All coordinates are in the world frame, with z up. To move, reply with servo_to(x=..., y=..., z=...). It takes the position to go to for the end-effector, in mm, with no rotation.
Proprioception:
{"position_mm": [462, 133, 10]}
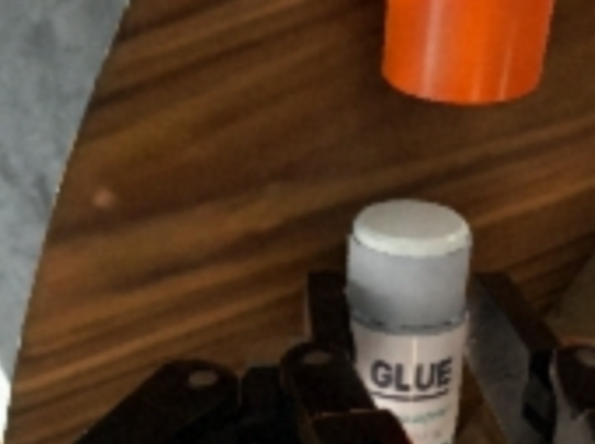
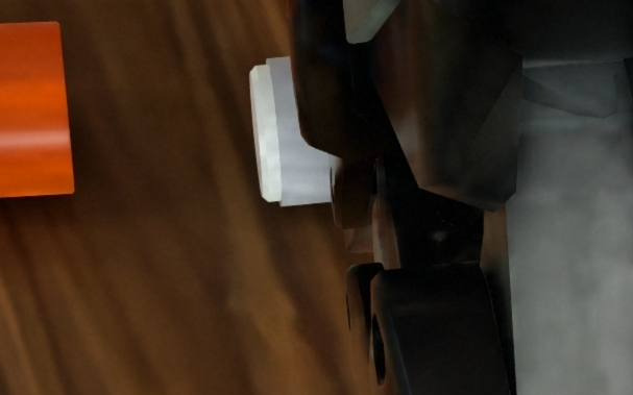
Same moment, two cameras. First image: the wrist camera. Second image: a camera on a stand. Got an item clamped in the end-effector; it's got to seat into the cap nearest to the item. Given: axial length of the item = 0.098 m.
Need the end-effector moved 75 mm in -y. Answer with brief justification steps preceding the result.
Now at [462, 133, 10]
Move by [0, -75, 0]
x: 462 + 0 = 462
y: 133 - 75 = 58
z: 10 + 0 = 10
Answer: servo_to(x=462, y=58, z=10)
